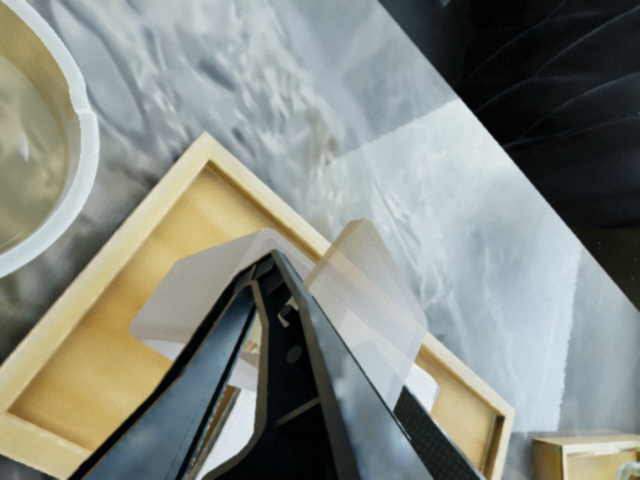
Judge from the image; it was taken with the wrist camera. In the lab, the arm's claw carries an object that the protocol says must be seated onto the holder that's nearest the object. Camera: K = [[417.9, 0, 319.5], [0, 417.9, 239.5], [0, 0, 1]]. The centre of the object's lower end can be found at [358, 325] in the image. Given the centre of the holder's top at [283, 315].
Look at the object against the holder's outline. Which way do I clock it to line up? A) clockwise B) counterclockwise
B
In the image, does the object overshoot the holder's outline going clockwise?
Yes.
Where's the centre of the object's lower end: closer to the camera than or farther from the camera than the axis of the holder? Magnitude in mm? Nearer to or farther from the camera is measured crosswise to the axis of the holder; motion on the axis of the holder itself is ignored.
4 mm farther
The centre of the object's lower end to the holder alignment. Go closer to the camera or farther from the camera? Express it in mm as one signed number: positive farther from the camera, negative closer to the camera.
-4
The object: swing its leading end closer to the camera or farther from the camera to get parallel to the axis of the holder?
farther
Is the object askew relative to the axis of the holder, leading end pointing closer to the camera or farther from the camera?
closer
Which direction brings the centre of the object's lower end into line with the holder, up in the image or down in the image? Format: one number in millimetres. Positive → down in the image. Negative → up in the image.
-3
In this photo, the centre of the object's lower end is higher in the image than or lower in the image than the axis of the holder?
lower
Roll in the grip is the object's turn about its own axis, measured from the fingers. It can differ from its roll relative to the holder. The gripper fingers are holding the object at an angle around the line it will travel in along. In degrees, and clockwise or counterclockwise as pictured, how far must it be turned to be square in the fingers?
12 degrees, counterclockwise
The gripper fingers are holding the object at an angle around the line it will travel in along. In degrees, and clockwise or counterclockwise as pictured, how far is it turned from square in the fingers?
12 degrees, clockwise
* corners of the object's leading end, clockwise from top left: [355, 212], [419, 324], [363, 449], [268, 326]
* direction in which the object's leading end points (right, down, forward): [-0.73, 0.13, 0.67]
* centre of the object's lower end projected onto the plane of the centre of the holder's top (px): [293, 324]
